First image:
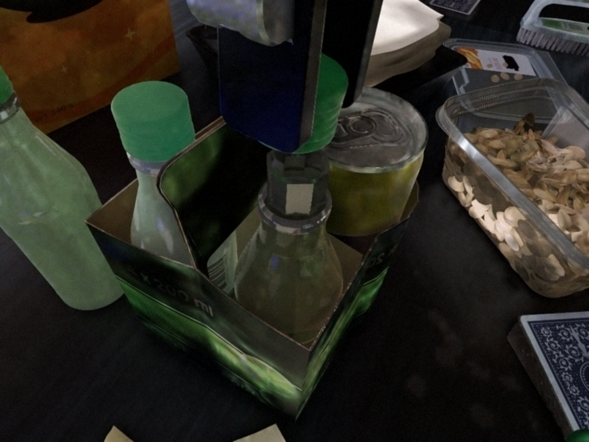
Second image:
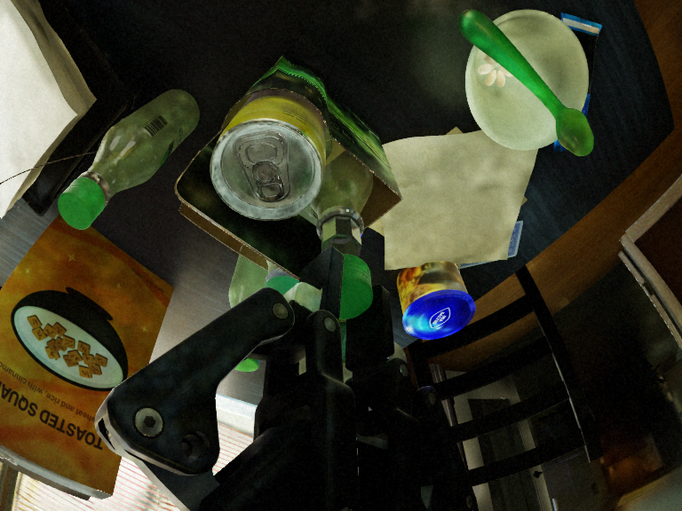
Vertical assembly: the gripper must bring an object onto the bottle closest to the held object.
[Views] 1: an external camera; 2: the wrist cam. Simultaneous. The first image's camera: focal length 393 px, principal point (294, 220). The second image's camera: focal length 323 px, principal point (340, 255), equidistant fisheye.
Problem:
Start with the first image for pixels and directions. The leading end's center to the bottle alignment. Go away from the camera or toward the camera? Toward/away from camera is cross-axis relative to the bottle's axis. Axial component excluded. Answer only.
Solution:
Away

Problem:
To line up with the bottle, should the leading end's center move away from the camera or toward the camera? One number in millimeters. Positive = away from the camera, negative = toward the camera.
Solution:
1

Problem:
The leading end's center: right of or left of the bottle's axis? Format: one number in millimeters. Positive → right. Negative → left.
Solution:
-4

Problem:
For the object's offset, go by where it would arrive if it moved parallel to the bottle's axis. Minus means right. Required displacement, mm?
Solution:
-4 mm

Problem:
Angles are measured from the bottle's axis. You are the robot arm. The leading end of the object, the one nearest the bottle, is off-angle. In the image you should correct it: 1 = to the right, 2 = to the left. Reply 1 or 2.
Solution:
1

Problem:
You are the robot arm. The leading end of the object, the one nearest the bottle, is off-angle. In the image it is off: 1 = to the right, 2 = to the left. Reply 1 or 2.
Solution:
2
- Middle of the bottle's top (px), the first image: (298, 162)
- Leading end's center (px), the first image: (288, 127)
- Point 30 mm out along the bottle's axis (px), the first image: (305, 72)
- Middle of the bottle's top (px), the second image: (341, 249)
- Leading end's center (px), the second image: (342, 274)
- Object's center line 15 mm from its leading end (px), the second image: (344, 295)
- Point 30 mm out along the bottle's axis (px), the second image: (344, 295)
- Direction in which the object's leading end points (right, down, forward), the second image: [-0.04, -0.56, 0.83]
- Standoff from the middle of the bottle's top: 14 mm
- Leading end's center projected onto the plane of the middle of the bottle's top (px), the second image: (341, 255)
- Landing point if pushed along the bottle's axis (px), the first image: (286, 163)
